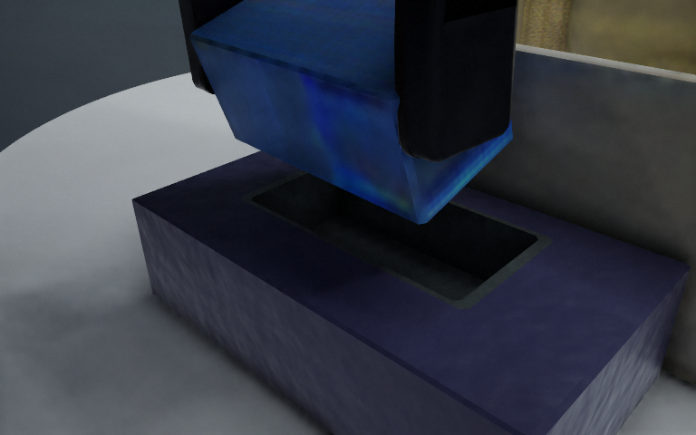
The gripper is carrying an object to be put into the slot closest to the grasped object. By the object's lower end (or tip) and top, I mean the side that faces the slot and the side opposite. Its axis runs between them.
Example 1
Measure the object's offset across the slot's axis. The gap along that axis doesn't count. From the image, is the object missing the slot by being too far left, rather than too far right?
Yes
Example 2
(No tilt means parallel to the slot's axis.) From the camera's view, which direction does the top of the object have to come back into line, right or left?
Right
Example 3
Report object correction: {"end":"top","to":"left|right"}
{"end":"top","to":"right"}
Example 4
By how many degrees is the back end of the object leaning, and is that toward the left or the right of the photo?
12°, toward the left.
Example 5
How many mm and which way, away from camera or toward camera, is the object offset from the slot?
6.1 mm away from the camera.
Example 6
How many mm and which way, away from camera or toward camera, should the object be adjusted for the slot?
6.1 mm toward the camera.
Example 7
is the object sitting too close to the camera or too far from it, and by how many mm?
too far from the camera, 6.1 mm
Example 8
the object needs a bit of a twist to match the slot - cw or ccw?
ccw
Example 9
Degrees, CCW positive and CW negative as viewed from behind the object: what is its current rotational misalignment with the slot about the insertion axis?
-2°
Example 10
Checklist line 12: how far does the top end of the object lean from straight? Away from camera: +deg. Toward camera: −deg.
-14°
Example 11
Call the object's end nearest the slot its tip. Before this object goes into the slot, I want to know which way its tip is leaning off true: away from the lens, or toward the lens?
Away from the lens
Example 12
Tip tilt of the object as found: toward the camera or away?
As found, the tip is tilted 14° away from the camera.
